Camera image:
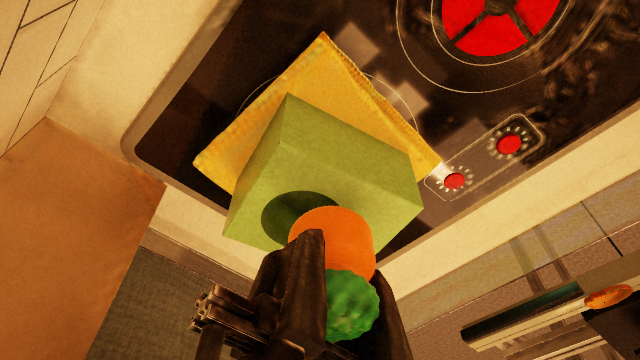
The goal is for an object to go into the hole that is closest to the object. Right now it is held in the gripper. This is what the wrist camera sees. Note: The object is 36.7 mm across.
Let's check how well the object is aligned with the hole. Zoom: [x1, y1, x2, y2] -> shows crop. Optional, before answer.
[190, 80, 470, 360]
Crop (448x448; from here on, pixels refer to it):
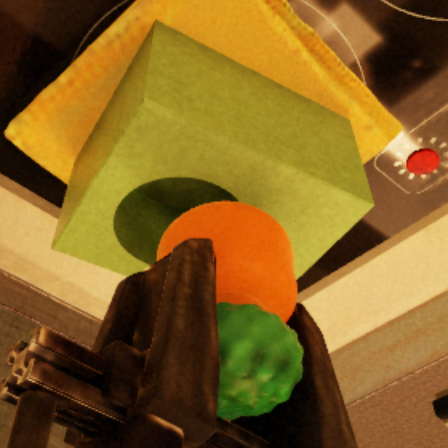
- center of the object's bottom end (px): (224, 242)
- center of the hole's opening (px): (181, 227)
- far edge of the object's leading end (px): (222, 282)
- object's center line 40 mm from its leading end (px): (227, 371)
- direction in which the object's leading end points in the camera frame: [0.00, -0.63, 0.78]
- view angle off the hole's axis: 46°
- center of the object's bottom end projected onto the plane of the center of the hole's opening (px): (224, 214)
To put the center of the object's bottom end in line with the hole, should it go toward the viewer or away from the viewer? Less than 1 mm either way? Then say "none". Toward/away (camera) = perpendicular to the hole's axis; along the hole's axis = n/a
away
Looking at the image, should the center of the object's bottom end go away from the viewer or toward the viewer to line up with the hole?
away
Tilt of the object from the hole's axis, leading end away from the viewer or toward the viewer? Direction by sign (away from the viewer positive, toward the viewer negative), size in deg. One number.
1
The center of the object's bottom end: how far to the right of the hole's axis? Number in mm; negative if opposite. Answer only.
12.6
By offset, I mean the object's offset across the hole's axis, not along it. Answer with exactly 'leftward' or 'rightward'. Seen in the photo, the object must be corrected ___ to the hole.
leftward
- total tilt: 1°
